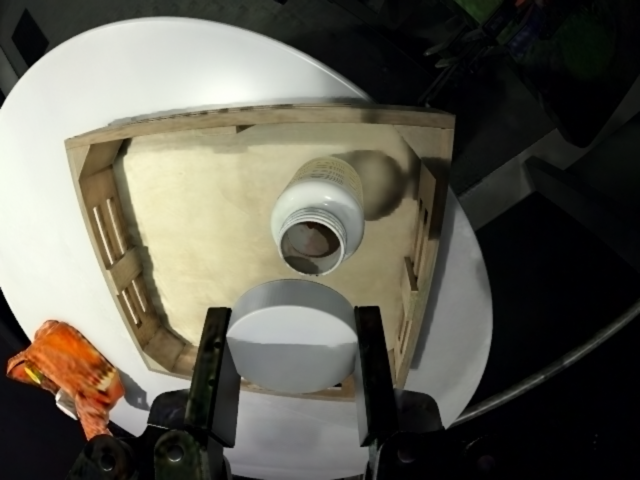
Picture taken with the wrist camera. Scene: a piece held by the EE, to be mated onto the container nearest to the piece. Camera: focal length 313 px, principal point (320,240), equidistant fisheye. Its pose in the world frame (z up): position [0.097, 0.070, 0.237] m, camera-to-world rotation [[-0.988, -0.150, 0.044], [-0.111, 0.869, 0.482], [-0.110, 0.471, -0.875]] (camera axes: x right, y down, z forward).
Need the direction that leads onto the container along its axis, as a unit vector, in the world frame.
[0.00, 0.00, -1.00]
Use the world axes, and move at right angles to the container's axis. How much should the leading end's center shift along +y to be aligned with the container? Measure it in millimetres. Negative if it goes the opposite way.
11.9
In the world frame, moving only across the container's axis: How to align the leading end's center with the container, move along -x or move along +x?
+x
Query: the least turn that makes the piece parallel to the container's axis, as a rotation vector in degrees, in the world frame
[0, 8, 0]
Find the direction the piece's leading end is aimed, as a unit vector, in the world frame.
[0.14, 0.00, -0.99]
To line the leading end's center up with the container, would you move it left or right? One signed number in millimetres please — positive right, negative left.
-1.9
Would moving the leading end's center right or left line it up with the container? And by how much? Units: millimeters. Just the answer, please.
left, 1.9 mm
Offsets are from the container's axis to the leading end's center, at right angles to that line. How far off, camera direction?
12.3 mm too close to the camera.
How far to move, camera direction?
12.3 mm away from the camera.
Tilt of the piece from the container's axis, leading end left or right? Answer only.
left
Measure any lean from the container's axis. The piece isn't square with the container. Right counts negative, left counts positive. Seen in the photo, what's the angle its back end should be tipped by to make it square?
8°
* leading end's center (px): (293,329)
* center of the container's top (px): (310,248)
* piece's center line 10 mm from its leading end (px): (292,354)
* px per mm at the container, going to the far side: 1.7
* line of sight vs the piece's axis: 46 degrees
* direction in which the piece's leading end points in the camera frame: [-0.03, -0.49, 0.87]
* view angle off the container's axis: 31 degrees
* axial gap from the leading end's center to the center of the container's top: 70.2 mm
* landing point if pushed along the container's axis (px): (319,229)
